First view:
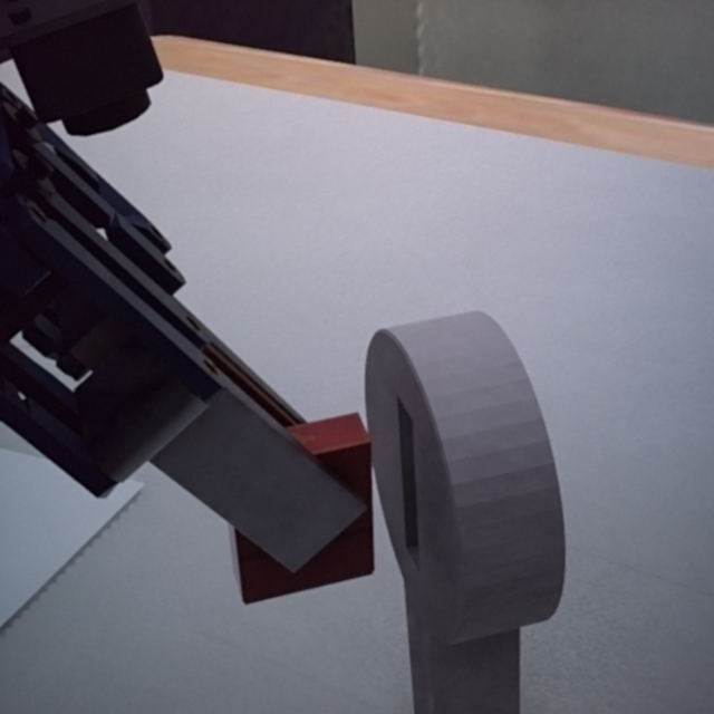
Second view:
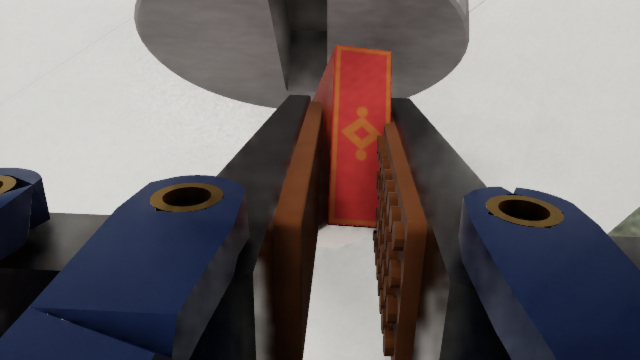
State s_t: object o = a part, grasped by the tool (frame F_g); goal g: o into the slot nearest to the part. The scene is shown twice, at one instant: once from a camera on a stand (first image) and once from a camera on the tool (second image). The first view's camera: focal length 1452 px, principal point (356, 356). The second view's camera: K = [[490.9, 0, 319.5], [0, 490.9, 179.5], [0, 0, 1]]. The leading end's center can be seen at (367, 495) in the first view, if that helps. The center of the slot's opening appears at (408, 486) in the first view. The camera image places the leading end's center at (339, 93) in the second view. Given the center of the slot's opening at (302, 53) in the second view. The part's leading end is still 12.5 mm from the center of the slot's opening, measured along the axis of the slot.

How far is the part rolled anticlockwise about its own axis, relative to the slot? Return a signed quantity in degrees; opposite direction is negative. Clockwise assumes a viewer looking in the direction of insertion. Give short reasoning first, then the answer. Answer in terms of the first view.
Across its leading end, its midline runs from (360, 480) to (373, 511)
Matched to the slot, that would run from (360, 483) to (373, 508)
So it's rolled about 10° clockwise
Answer: -10
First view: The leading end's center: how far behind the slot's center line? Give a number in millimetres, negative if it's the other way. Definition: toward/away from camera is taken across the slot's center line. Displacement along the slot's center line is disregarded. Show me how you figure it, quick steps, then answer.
The first view: leading end at (367, 495), slot at (408, 486)
The second view: leading end at (339, 93), slot at (302, 53)
Let g be the gap along the axis, d the offset away from the first view's camera, and s the offset downward in the first view
s ≈ 0.1 mm
In the first view it looks 9.8 mm out along the axis: 0.98 g + 0.22 d = 9.8
In the second view it looks 8.4 mm across the axis (right is positive): -0.76 d + 0.65 s = 8.4
Solving: g = 12.5 mm, d = -11.0 mm
Answer: -11.0
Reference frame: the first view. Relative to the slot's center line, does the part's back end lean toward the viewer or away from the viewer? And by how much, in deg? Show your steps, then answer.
If it were straight, the part would be seen about 79° from end-on
It's seen about 79° from end-on
Its back end leans 79 - 79 = 0°
Answer: 0°
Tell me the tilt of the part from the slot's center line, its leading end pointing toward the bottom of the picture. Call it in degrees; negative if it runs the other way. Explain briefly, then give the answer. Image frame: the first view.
Leading end at (367, 495)
30 mm back along its center line: (238, 525)
If it were straight, that would be at (238, 523)
The difference has a component of 1.2 px toward the bottom of the picture
At about 4.49 px/mm, that's 1.2 / 4.49 = 0.3 mm
Its back end leans asin(0.3 / 30) = 1° that way, so its leading end points toward the top of the picture
Answer: -1
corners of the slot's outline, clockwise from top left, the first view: (397, 394), (412, 419), (420, 574), (405, 546)
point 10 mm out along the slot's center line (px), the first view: (368, 495)
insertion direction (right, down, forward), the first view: [0.96, -0.19, 0.21]
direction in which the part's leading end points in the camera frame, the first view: [0.96, -0.20, 0.20]
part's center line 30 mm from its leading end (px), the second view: (333, 230)
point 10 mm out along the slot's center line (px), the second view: (300, 93)
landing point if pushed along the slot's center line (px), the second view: (341, 41)
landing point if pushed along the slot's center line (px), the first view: (419, 484)
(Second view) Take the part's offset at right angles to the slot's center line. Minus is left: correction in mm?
-8.7 mm
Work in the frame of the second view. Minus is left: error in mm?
8.7 mm
